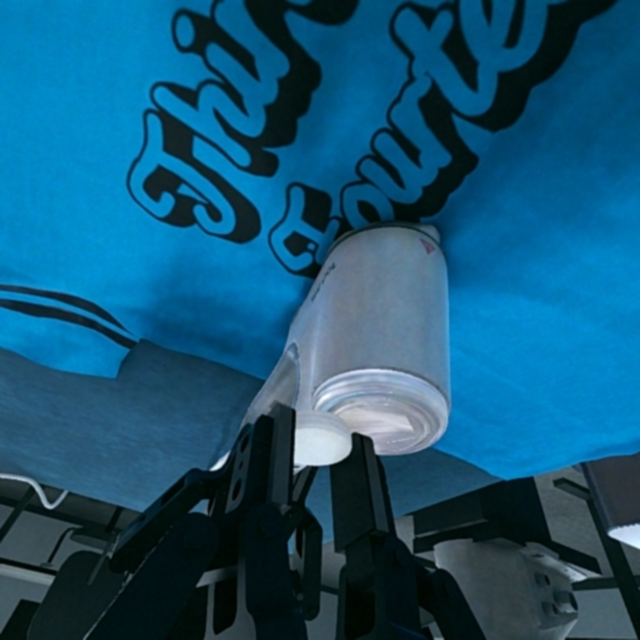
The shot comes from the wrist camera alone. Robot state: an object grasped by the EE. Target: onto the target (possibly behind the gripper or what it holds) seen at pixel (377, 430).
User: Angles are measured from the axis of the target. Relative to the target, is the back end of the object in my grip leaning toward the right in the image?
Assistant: Yes
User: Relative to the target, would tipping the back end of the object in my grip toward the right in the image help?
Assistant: No
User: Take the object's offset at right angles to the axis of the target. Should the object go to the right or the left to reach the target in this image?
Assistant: The right
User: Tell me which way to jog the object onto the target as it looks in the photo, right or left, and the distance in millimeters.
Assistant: Right, 25.5 millimeters
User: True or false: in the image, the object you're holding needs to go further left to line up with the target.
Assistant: False
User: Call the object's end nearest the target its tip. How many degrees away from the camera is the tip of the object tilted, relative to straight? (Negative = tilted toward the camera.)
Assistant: 2°
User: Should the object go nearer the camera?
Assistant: No
